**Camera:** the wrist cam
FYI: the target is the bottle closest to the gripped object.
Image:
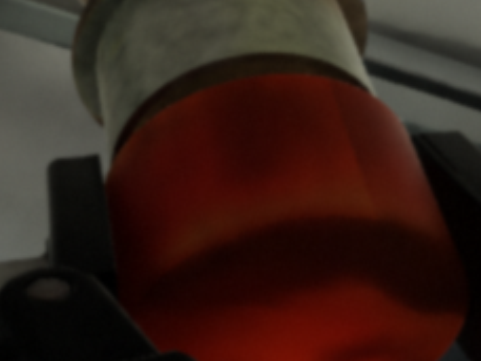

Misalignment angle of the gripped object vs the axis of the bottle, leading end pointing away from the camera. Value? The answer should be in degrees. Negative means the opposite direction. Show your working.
Leading end at (256,189)
20 mm back along its center line: (287,305)
If it were straight, that would be at (286,302)
The difference has a component of 3.6 px away from the camera
At about 5.04 px/mm, that's 3.6 / 5.04 = 0.7 mm
Its rear end leans asin(0.7 / 20) = 2° that way, so its leading end points towards the camera
So: -2
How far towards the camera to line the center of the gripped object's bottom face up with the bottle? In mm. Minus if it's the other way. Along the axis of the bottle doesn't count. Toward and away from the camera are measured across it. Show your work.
Leading end at (256,189), bottle at (248,161)
Gap along the axis ≈ 2.2 mm
Pushed straight on, it lands at (253,178)
Its miss has a component of 17.9 px away from the camera
Scale that way ≈ 5.11 px/mm
Offset = 17.9 / 5.11 = 3.5 mm
So: 3.5
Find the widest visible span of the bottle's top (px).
281 px
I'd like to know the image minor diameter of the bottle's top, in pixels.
197 px
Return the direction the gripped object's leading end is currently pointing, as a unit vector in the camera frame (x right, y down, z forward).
[-0.06, -0.68, 0.73]
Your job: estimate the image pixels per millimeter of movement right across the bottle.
7.4
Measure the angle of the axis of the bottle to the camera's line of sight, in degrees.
45°
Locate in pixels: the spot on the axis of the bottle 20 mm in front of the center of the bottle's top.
(277,271)
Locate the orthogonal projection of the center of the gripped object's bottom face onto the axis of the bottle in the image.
(251,172)
